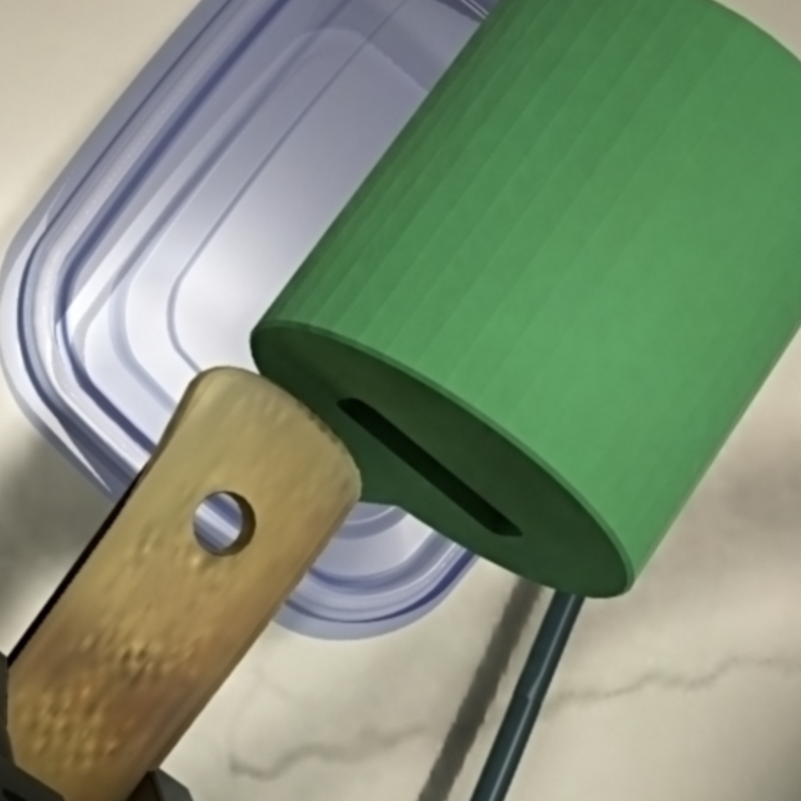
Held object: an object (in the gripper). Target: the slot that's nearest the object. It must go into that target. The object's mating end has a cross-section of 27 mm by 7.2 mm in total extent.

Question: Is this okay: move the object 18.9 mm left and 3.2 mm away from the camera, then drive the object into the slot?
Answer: No. That move goes the wrong way. Tilt the object's back end 3° towards the camera, pivoting on its leading end. Move the object 18.9 mm right and 3.2 mm away from the camera. Then push it straight in.
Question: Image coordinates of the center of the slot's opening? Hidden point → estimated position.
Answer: (429, 469)
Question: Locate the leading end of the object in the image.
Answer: (302, 404)
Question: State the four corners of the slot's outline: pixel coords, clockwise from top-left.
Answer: (331, 401), (358, 395), (530, 537), (494, 535)
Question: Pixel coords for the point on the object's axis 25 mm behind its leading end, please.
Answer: (189, 556)
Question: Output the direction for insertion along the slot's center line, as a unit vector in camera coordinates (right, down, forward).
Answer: [0.58, -0.80, 0.17]
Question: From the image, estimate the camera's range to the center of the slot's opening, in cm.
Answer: 16.4 cm
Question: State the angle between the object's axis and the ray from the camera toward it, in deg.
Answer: 79
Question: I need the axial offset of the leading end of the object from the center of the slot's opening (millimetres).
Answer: 3.7
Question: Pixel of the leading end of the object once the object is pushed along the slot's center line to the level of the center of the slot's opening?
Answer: (318, 382)
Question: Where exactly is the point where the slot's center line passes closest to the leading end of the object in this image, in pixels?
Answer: (414, 491)
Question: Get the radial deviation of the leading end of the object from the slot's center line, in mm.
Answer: 19.2
